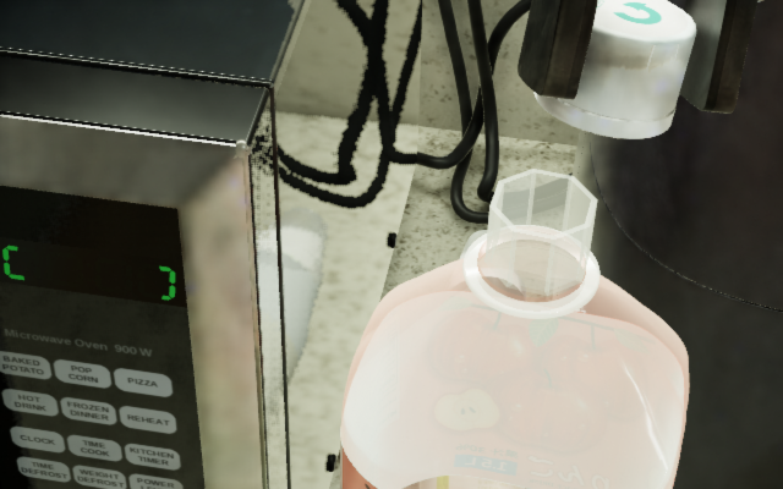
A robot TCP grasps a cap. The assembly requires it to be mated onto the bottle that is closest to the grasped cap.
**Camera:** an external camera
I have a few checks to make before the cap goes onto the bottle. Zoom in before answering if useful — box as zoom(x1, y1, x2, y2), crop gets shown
zoom(370, 0, 740, 370)
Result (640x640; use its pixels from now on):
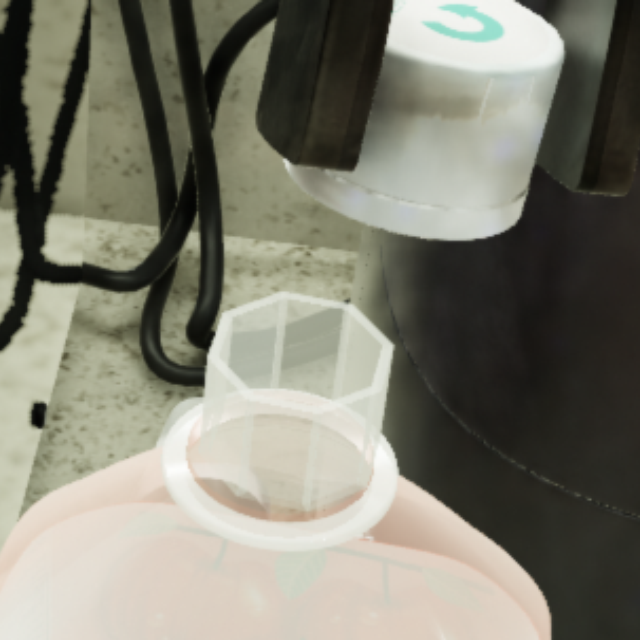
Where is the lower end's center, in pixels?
[402, 184]
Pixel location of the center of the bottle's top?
[301, 351]
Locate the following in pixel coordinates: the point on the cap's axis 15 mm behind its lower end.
[431, 77]
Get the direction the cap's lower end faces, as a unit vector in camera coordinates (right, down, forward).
[-0.17, 0.84, 0.52]
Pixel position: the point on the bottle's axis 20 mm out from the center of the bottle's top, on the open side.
[316, 233]
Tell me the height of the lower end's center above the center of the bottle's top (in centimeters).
2.61
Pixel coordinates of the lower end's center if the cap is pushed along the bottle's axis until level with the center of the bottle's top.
[379, 339]
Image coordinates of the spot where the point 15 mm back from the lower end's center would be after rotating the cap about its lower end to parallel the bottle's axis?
[416, 87]
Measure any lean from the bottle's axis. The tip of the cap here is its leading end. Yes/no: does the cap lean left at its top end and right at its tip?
no
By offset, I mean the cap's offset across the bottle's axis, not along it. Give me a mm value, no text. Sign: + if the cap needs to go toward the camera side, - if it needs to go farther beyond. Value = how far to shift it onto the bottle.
4.4
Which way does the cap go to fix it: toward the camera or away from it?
Toward the camera, 4.4 mm.
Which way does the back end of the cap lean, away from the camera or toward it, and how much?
Away from the camera, 12 degrees.
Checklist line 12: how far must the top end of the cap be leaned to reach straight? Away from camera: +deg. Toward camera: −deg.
-12°
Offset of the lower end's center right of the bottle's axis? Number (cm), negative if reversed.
1.01
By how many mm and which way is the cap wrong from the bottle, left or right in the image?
10.1 mm right
